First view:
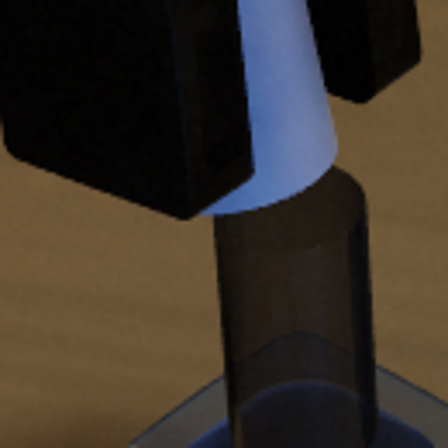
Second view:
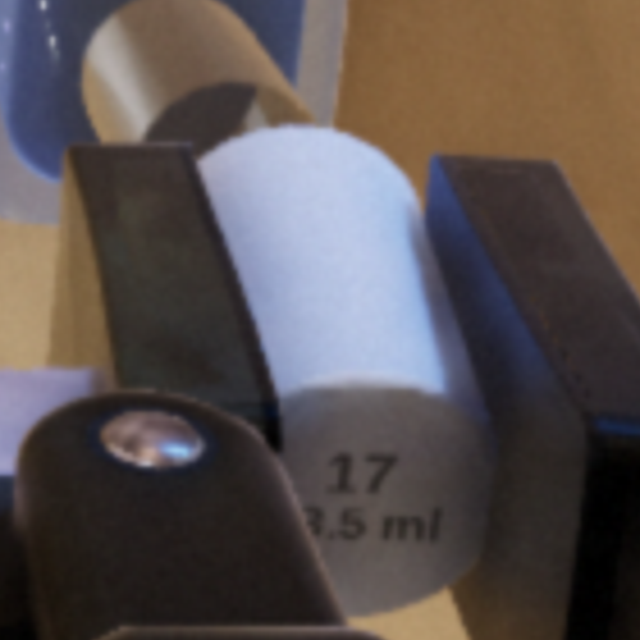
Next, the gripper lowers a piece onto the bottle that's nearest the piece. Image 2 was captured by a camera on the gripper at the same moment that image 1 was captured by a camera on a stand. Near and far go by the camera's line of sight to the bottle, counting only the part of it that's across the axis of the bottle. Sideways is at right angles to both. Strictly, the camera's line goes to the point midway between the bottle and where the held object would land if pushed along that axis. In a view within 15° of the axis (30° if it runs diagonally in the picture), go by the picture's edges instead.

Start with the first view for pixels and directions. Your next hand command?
Swing the piece's rear end 7.5° right and 10.1° to the near side, pivoting on its leading end. Move the piece 4.0 mm right. Then slide it straight on.
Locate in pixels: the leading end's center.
(238, 166)
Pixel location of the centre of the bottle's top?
(289, 204)
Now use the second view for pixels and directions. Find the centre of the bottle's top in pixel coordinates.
(231, 178)
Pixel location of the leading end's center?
(286, 243)
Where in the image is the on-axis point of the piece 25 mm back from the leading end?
(350, 476)
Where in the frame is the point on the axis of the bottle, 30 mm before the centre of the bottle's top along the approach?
(330, 343)
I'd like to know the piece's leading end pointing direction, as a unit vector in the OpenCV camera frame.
[0.00, -0.45, 0.89]
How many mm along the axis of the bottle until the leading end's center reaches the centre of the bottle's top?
4.6 mm
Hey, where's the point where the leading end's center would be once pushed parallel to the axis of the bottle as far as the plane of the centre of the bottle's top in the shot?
(272, 221)
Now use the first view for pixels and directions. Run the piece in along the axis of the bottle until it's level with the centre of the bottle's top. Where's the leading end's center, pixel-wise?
(241, 208)
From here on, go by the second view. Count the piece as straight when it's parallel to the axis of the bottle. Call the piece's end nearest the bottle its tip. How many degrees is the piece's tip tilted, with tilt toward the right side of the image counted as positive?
8.6°
